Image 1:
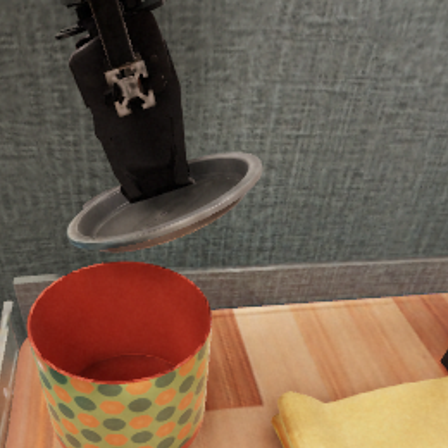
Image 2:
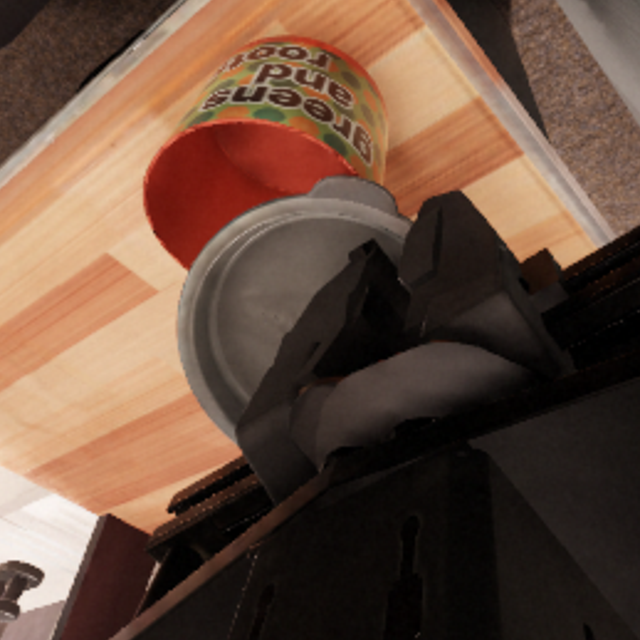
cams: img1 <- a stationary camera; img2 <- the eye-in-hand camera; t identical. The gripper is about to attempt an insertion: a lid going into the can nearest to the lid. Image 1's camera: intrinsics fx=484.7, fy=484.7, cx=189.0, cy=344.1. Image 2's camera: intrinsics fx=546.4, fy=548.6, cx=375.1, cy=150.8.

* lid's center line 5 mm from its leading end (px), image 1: [162, 198]
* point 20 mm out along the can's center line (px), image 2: [239, 276]
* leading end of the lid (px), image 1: [168, 213]
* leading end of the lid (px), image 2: [330, 329]
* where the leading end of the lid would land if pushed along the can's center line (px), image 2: [345, 239]

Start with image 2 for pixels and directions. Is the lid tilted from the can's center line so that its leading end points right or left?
right

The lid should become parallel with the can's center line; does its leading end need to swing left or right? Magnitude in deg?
left, 7°
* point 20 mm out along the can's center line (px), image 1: [116, 267]

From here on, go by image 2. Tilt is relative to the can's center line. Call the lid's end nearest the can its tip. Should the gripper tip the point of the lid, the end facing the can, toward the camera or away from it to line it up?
Toward the camera

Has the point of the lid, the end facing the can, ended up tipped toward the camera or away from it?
Away from it
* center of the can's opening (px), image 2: [260, 221]
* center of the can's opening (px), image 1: [121, 314]
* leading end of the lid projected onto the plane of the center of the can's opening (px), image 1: [167, 284]
